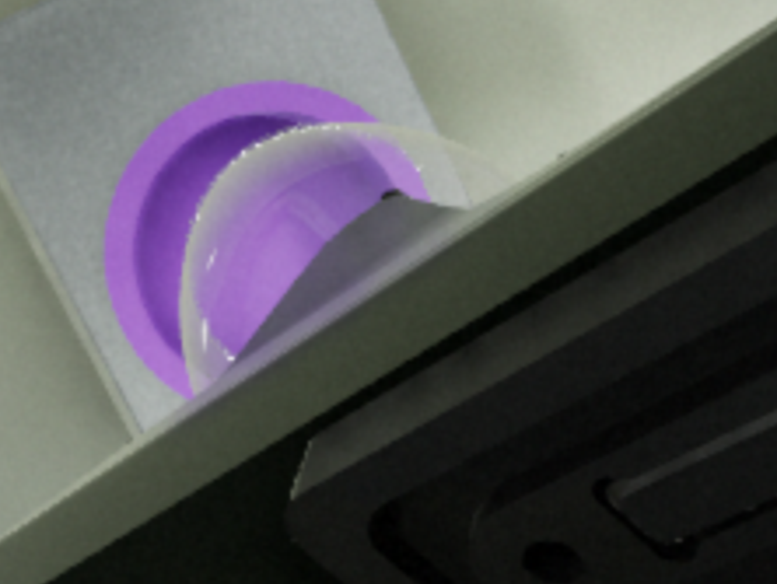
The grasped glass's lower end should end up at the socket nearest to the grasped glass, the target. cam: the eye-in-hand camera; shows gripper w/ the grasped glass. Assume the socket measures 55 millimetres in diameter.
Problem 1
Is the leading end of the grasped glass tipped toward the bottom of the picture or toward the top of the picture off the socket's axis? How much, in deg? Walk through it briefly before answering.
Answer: Leading end at [320, 258]
10 mm back along its center line: [332, 272]
If it were straight, that would be at [334, 260]
The difference has a component of 12.2 px toward the bottom of the picture
At about 6.02 px/mm, that's 12.2 / 6.02 = 2.0 mm
Its back end leans asin(2.0 / 10) = 12° that way, so its leading end points toward the top of the picture
Answer: up, 12°
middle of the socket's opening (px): [274, 252]
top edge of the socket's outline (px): [274, 110]
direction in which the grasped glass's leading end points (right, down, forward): [-0.18, -0.25, 0.95]
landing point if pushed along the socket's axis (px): [274, 252]
